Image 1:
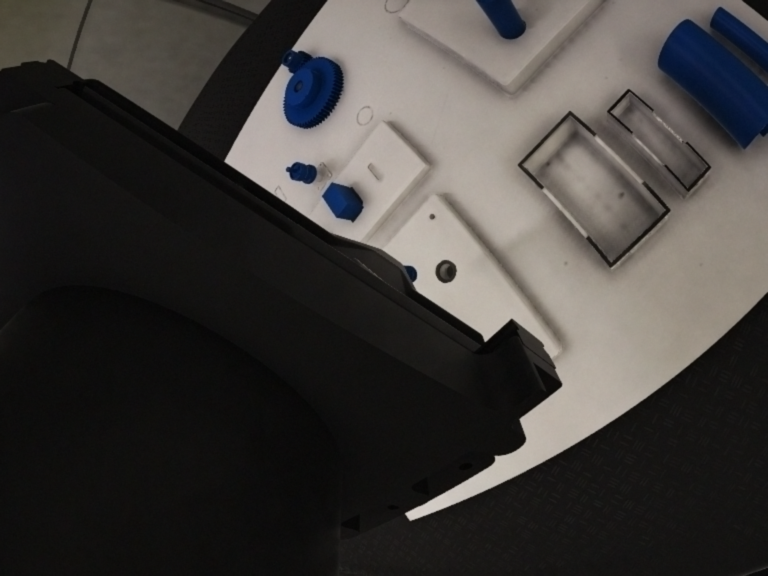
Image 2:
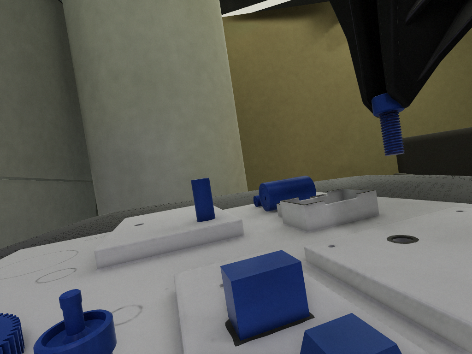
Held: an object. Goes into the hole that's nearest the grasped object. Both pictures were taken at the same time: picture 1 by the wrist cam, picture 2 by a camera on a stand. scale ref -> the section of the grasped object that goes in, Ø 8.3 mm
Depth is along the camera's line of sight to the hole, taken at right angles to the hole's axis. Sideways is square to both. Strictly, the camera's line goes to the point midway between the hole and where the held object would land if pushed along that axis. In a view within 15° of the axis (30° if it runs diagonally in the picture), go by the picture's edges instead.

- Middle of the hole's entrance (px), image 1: [445, 271]
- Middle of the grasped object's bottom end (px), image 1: [409, 274]
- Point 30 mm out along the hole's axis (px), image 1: [417, 271]
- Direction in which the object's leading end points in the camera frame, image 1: [0.51, -0.05, 0.86]
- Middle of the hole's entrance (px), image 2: [402, 239]
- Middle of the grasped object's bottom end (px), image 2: [394, 154]
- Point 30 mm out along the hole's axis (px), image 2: [393, 176]
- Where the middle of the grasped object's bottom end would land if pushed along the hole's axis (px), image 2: [405, 238]
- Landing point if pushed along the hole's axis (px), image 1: [448, 274]
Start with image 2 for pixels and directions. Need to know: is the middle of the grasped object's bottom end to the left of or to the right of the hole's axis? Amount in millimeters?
Right, 1 mm
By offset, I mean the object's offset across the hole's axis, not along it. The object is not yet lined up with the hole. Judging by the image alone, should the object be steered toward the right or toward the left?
Toward the left
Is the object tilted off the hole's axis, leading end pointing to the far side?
No
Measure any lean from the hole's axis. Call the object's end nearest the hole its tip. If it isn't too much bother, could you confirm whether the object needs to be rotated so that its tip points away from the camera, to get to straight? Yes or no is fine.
Yes
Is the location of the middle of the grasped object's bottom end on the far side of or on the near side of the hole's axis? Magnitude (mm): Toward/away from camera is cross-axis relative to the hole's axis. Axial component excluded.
Far side, 2 mm
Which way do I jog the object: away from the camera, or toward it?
toward
